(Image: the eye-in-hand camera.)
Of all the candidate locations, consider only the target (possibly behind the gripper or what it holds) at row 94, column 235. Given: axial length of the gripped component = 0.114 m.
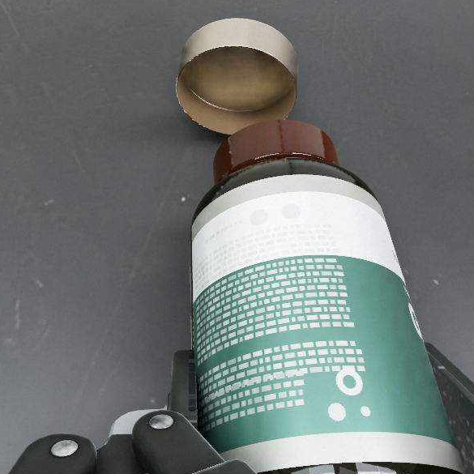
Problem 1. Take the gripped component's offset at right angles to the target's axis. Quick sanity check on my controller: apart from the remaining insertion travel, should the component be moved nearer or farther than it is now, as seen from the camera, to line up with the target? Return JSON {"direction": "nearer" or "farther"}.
{"direction": "farther"}
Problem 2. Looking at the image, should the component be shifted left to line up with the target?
Yes
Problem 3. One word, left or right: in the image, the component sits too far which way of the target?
right
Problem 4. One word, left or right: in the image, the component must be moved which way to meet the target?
left
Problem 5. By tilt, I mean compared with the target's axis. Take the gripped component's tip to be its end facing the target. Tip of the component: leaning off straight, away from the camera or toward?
Away
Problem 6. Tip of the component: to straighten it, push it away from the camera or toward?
Toward
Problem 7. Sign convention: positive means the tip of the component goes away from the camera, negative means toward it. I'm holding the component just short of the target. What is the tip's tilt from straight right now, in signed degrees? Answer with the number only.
2
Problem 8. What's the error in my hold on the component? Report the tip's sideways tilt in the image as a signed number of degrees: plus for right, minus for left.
-8°
